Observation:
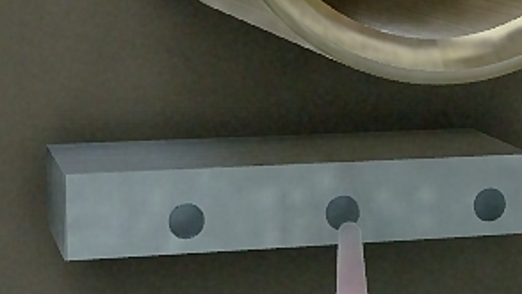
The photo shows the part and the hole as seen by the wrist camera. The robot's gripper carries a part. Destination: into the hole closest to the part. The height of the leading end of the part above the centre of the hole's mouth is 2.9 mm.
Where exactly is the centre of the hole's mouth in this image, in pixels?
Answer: (342, 212)
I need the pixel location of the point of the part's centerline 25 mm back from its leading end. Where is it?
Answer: (350, 254)
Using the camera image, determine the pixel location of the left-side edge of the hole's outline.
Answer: (325, 213)
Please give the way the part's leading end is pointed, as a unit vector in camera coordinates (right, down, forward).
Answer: [-0.09, -0.08, 0.99]
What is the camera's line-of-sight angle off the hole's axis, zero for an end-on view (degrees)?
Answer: 18°
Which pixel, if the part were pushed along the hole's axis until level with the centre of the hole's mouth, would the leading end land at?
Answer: (346, 228)
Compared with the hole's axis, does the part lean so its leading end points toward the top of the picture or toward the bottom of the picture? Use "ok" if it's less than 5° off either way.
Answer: ok
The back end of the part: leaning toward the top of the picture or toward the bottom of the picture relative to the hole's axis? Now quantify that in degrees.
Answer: up, 1°
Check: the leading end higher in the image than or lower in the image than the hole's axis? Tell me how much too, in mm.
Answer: lower, 4 mm
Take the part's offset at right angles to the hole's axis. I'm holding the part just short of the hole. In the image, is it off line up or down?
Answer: down
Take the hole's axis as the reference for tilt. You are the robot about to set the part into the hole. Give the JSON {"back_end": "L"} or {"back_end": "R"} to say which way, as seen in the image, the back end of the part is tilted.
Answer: {"back_end": "L"}
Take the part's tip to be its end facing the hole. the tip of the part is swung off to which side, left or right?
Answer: right
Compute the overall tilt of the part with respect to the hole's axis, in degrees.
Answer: 14°
